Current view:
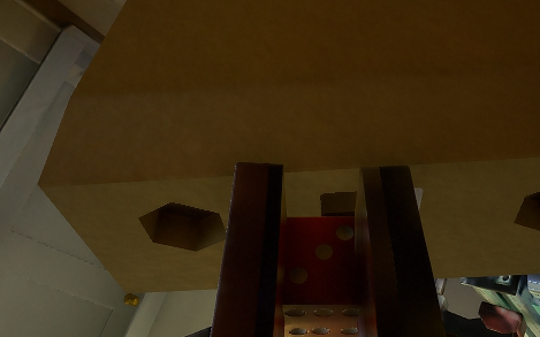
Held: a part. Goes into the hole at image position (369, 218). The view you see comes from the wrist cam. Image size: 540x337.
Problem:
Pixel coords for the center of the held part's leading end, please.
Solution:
(320, 238)
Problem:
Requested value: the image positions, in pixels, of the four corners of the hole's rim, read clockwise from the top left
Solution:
(317, 193), (423, 187), (414, 240), (322, 244)
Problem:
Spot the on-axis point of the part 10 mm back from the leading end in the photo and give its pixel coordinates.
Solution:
(320, 295)
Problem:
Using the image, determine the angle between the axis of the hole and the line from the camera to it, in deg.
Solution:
57°
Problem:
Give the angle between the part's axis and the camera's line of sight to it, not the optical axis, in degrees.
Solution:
59°
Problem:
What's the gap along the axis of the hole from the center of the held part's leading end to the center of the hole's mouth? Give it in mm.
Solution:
16.1 mm
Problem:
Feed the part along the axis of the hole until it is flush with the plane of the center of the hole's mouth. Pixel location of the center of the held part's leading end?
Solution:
(317, 162)
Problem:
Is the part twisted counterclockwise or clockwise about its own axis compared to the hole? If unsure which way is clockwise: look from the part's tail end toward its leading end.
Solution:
clockwise
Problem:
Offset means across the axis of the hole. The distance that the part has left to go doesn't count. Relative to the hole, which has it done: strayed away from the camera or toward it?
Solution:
toward
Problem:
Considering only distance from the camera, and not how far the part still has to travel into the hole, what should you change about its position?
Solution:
Move it farther from the camera
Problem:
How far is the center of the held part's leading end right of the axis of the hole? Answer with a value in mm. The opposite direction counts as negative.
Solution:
-9.2
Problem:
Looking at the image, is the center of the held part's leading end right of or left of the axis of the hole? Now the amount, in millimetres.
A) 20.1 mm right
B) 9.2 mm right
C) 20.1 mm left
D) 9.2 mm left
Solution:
D
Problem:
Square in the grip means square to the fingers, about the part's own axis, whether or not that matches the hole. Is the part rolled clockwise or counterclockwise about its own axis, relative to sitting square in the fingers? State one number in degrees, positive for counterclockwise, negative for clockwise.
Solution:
2
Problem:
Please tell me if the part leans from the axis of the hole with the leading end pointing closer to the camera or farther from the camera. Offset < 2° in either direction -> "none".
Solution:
none
